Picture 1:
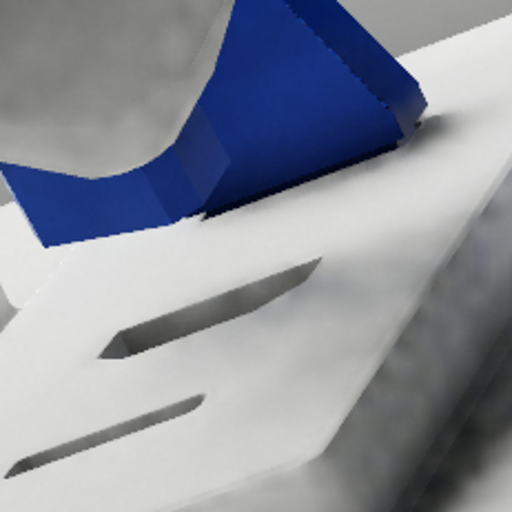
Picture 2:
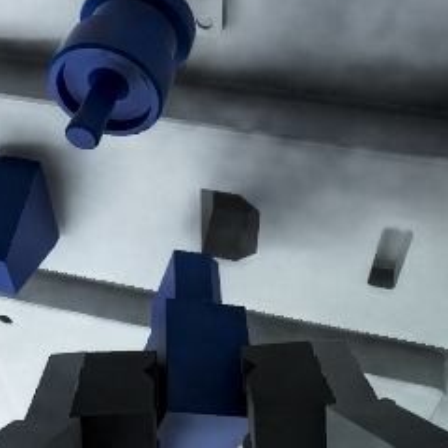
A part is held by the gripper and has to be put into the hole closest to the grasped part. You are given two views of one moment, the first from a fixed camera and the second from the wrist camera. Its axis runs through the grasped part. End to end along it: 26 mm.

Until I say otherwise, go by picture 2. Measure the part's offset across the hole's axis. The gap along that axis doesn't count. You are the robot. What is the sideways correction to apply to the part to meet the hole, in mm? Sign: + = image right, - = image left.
+4.8 mm

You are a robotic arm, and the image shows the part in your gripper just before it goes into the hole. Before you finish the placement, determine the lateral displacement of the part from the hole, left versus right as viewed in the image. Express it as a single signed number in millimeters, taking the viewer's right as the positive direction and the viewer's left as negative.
-4.8 mm

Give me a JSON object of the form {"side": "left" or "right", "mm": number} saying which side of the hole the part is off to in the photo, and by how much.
{"side": "left", "mm": 4.8}

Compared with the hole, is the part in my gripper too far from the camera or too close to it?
It's too far from the camera.

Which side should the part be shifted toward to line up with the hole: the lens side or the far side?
the lens side

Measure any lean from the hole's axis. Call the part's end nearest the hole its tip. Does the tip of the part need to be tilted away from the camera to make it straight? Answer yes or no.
no

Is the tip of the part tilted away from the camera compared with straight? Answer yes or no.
yes

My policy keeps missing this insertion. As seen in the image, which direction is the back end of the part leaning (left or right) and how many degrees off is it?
Right, 15 degrees
